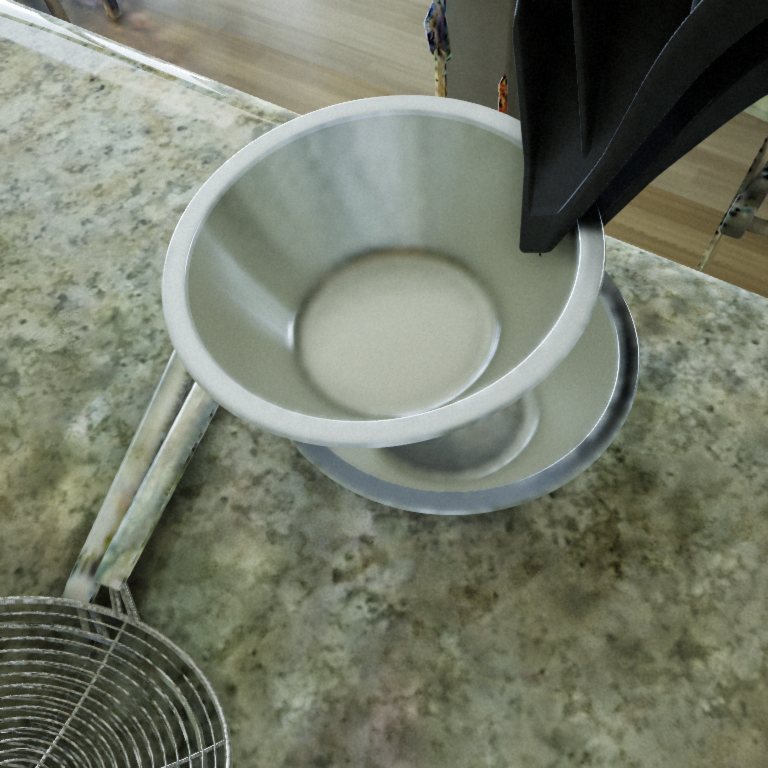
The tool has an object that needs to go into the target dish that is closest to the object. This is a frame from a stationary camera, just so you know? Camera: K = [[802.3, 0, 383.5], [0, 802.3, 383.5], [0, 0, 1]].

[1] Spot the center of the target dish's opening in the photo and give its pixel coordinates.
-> [448, 338]
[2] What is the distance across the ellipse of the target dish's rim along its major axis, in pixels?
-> 337 px
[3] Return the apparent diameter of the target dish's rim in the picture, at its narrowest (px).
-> 273 px
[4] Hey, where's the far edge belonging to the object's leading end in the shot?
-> [394, 253]
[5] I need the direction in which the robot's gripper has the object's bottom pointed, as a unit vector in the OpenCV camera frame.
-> [0.13, 0.51, 0.85]
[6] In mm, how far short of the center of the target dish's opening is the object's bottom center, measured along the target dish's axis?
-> 9 mm
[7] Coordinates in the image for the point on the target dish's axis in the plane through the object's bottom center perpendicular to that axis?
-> [448, 324]
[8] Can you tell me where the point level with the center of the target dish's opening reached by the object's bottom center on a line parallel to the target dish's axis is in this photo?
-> [396, 345]
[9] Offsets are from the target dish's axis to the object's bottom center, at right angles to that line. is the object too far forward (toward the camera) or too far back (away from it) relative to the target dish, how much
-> too far forward, 2 mm
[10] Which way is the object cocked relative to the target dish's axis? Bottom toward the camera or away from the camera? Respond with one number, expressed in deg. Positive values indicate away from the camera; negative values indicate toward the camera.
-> 1.5
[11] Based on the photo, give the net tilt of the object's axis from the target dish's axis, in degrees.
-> 4.7°
